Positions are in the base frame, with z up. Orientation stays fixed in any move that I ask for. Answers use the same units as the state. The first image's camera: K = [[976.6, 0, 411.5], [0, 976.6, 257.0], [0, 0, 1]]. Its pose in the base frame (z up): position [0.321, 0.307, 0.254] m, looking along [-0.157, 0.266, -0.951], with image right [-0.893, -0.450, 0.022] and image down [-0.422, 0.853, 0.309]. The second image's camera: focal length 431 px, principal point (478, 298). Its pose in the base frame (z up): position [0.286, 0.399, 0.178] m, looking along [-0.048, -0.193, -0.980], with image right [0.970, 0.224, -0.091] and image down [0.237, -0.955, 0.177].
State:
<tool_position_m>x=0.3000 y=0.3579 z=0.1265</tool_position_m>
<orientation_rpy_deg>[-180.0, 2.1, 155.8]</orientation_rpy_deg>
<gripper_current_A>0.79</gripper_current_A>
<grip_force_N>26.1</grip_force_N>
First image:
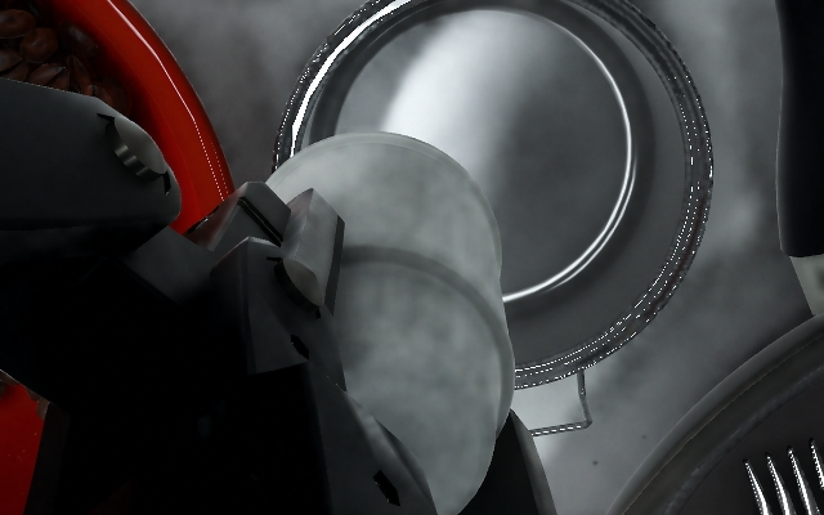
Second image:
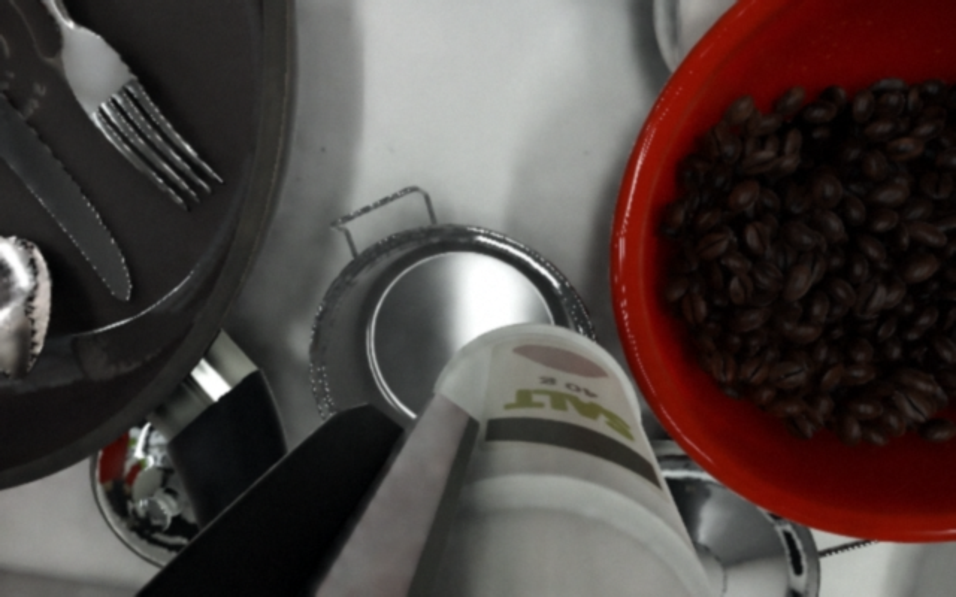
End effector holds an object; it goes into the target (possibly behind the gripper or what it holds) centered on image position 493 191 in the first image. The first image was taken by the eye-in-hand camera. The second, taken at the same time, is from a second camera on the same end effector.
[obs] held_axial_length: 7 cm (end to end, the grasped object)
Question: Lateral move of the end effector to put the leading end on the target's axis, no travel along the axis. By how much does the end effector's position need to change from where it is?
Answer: x=-0.0236 y=-0.0120 z=0.0000
